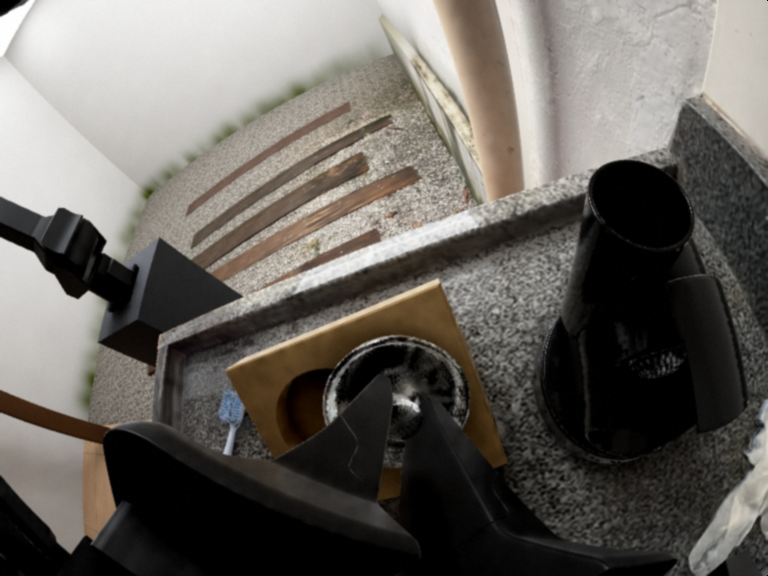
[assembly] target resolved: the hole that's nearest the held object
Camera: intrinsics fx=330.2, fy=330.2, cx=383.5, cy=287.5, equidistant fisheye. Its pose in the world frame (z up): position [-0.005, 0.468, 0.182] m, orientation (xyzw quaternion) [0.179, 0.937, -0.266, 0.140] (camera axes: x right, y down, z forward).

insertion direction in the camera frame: [0.12, -0.13, 0.98]
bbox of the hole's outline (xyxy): [276, 368, 399, 476]
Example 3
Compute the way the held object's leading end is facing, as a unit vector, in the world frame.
[0.16, -0.64, -0.75]
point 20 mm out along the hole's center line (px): (319, 459)
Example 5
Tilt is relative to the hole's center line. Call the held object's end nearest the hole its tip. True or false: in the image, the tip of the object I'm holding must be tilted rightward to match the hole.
True
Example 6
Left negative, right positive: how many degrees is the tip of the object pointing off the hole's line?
-9°
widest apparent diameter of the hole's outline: 128 px
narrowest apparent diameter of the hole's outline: 102 px
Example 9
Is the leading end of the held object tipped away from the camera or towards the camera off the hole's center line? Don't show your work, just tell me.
away
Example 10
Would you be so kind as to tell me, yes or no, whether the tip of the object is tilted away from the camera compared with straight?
Yes
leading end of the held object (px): (395, 398)
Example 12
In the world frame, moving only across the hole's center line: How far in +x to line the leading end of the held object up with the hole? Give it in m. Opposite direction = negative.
0.027
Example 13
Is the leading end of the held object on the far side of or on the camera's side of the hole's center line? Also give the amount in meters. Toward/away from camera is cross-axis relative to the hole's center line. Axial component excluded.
0.023 m to the camera's side
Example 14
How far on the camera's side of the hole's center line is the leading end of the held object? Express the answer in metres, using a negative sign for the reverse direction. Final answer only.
0.023
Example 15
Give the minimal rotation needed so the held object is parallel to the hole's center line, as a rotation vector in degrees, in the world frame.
[3, 7, -6]
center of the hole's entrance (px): (335, 427)
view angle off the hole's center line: 35 degrees
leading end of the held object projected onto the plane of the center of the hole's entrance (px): (397, 391)
